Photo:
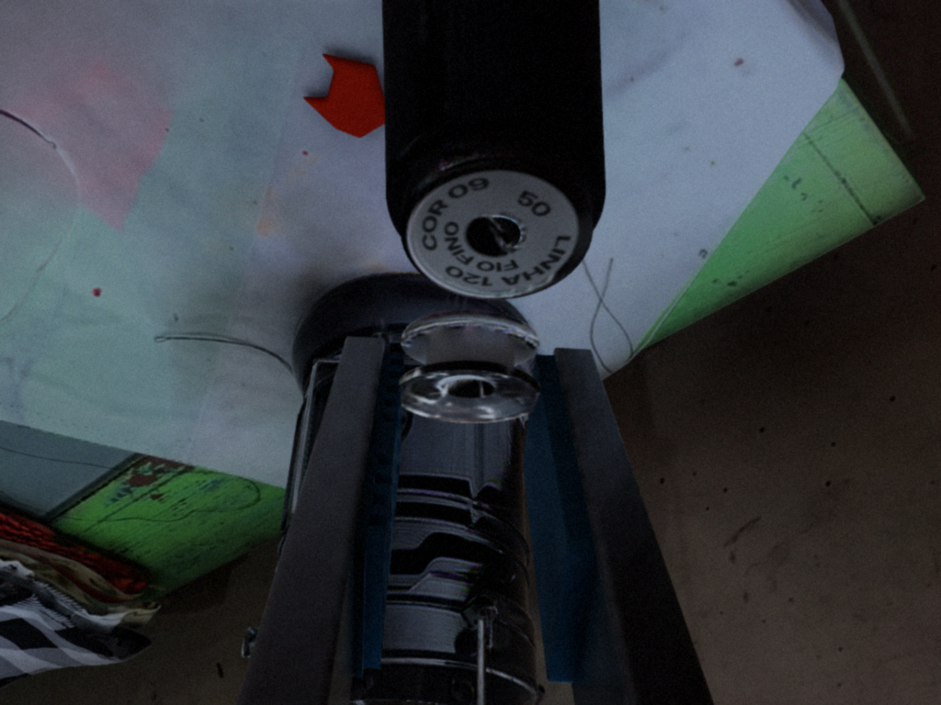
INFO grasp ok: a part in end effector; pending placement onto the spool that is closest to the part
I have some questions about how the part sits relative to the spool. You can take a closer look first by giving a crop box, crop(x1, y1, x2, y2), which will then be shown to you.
crop(230, 30, 720, 520)
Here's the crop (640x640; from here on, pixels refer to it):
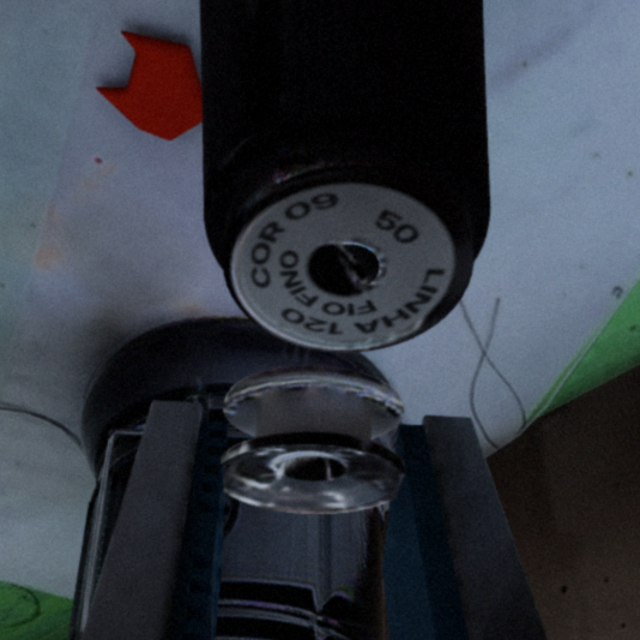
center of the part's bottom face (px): (313, 405)
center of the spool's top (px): (348, 267)
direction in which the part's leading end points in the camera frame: [0.02, -0.91, 0.41]
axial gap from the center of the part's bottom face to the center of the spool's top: 20.8 mm
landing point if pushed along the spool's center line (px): (314, 281)
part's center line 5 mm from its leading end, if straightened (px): (313, 438)

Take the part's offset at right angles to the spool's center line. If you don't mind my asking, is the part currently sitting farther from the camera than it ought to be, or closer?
farther

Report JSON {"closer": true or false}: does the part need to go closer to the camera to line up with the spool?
{"closer": true}

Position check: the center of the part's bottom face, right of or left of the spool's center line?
left

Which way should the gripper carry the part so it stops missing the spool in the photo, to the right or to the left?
It should carry it to the right.

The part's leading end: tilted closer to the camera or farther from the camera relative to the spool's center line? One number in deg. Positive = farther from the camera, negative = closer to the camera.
-16

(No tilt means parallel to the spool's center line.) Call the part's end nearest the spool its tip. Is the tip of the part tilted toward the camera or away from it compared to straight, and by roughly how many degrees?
Toward the camera, 16°

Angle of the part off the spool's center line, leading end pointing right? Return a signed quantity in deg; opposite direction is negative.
1
